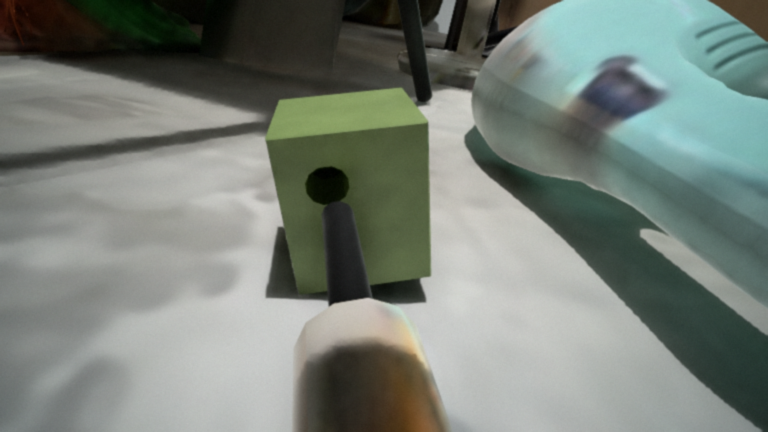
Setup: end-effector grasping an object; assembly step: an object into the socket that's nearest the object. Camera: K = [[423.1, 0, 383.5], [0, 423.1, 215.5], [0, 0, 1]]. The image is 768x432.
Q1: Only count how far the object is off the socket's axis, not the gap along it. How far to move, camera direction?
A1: 3.8 mm toward the camera.
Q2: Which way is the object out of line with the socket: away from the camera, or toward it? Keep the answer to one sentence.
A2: It is out of line away from the camera.
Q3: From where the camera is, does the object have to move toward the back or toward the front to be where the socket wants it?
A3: front
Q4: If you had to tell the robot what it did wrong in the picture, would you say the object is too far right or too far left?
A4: I'd say it's too far right.
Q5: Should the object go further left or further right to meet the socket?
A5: left
